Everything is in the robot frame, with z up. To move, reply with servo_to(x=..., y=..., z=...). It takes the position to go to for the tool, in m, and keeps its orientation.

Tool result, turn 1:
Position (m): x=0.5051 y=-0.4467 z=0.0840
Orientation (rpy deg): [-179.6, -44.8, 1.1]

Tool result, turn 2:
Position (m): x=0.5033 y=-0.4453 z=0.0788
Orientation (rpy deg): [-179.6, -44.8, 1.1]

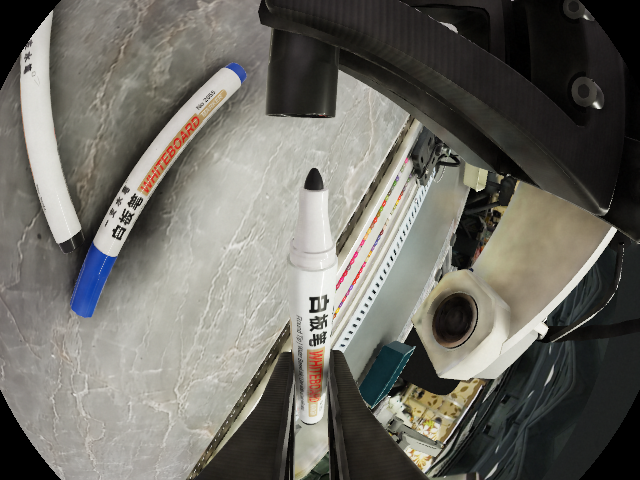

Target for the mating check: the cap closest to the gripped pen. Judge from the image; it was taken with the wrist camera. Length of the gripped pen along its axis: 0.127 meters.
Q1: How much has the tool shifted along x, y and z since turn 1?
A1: x=-0.0018 y=0.0014 z=-0.0052
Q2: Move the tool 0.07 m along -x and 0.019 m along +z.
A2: servo_to(x=0.4333, y=-0.4453, z=0.0978)
